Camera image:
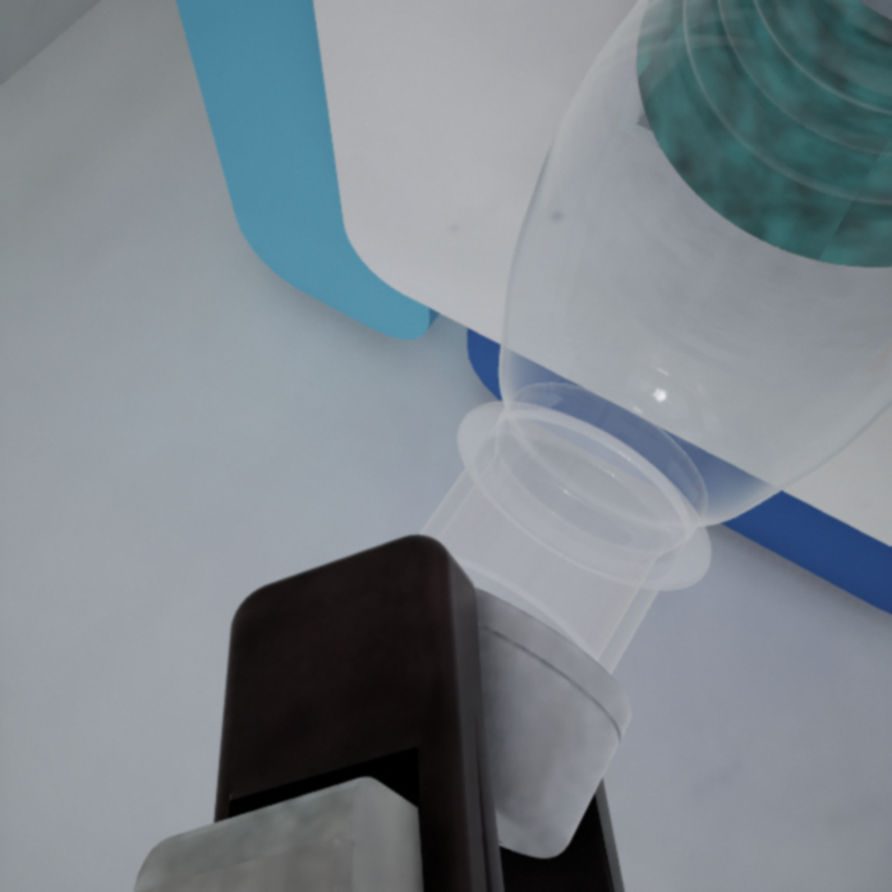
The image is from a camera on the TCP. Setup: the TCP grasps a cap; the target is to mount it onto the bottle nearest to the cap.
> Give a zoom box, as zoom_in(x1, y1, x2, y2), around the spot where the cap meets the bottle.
zoom_in(210, 380, 660, 830)
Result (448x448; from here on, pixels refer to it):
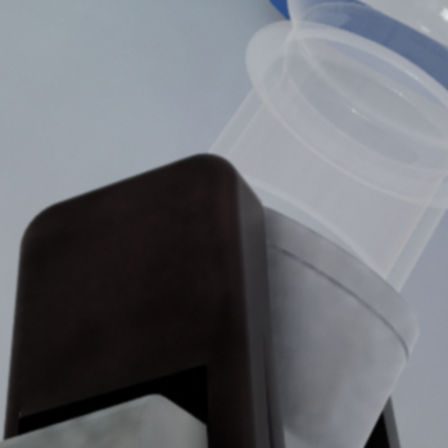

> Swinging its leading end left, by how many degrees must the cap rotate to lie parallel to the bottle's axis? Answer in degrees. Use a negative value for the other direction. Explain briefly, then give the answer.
Leading end at [278, 263]
10 mm back along its center line: [234, 347]
If it were straight, that would be at [227, 343]
The difference has a component of 8.3 px right
At about 9.78 px/mm, that's 8.3 / 9.78 = 0.8 mm
Its rear end leans asin(0.8 / 10) = 5° that way, so its leading end points left
So: -5

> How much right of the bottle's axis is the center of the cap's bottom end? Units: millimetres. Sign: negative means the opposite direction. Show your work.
Leading end at [278, 263], bottle at [288, 241]
Gap along the axis ≈ 2.6 mm
Pushed straight on, it lands at [290, 244]
Its miss has a component of 3.0 px right
Scale that way ≈ 9.33 px/mm
Offset = 3.0 / 9.33 = 0.3 mm
So: 0.3

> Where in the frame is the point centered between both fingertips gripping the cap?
[225, 282]

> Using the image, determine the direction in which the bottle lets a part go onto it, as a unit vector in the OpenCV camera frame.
[0.54, -0.74, 0.40]

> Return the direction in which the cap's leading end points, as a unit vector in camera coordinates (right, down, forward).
[0.46, -0.79, 0.40]
